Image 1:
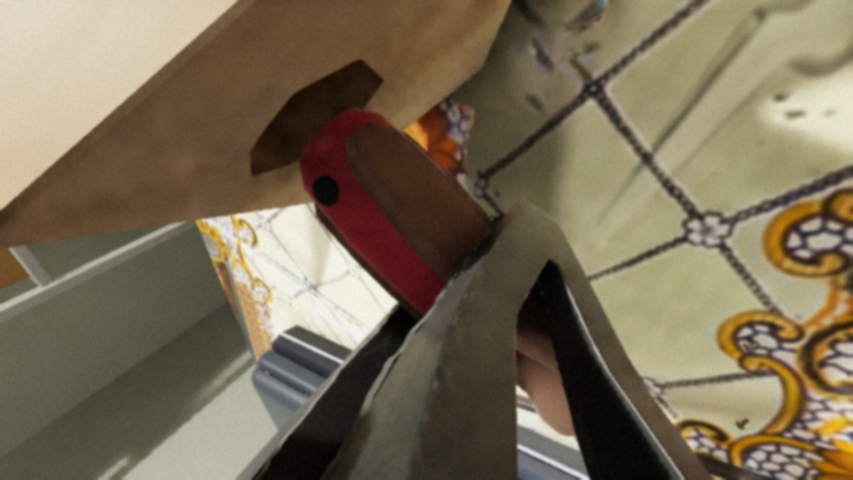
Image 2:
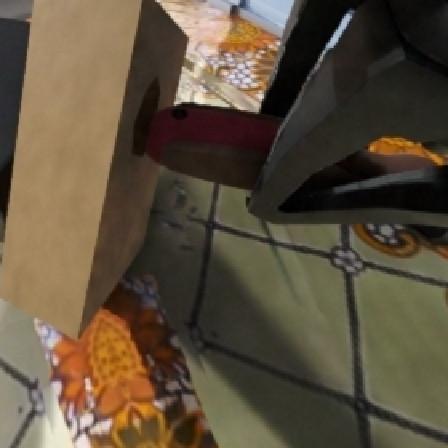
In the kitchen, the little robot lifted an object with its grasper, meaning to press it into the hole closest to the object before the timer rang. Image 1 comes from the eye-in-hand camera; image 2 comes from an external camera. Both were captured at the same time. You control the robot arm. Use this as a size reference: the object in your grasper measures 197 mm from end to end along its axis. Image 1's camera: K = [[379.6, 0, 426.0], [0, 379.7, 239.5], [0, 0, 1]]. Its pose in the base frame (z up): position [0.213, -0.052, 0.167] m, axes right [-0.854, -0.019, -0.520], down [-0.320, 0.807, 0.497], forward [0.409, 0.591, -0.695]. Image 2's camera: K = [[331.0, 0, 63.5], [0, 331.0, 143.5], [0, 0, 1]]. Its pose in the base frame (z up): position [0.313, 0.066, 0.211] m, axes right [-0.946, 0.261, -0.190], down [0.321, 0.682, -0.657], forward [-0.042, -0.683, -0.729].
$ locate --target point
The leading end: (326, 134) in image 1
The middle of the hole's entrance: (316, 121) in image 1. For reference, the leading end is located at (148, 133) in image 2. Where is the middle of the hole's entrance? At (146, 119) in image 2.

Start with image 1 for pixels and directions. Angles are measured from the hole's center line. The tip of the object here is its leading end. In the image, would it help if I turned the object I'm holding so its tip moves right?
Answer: Yes
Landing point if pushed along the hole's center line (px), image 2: (144, 132)
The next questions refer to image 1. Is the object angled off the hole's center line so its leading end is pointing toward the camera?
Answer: No
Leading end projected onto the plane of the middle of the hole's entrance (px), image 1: (321, 127)
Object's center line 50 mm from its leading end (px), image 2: (288, 160)
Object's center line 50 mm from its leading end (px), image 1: (479, 294)
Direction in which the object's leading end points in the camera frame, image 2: [-0.92, -0.20, 0.35]
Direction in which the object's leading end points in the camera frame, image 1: [-0.69, -0.72, -0.08]
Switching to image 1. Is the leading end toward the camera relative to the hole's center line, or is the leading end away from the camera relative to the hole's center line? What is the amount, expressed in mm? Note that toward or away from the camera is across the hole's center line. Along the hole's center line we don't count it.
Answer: Away, 5.1 mm
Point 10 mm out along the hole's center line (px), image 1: (347, 160)
